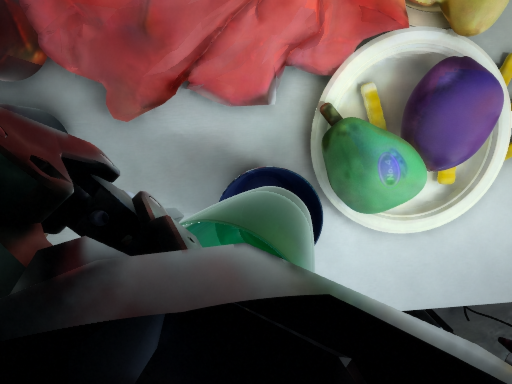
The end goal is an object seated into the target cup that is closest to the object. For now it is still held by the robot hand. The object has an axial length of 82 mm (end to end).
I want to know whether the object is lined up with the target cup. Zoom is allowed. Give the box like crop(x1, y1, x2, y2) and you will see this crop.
crop(180, 130, 380, 330)
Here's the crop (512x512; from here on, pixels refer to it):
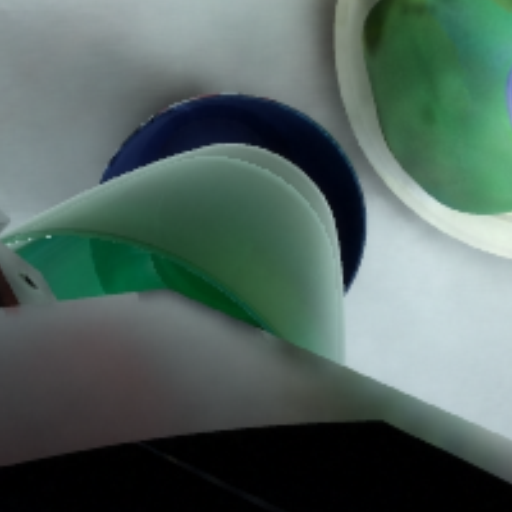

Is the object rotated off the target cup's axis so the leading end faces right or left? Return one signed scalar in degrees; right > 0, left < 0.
22

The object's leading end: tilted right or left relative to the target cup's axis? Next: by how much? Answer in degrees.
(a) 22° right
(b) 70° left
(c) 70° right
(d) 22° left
a

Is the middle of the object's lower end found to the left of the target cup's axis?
No

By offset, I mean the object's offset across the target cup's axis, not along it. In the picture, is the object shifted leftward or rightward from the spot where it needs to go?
It's shifted rightward.

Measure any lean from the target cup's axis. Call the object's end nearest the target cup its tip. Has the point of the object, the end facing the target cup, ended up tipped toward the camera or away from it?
Toward the camera

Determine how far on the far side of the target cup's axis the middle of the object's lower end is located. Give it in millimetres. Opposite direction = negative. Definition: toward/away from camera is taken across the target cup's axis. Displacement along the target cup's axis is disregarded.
-4.0

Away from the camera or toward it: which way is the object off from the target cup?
toward
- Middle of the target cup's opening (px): (229, 232)
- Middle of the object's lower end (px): (240, 233)
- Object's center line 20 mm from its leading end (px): (218, 270)
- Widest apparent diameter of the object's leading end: 196 px
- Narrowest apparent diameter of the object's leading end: 169 px
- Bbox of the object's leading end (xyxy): [148, 142, 337, 318]
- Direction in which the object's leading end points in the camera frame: [0.31, -0.36, 0.88]
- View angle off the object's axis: 31°
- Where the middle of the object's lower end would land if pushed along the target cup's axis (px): (234, 216)
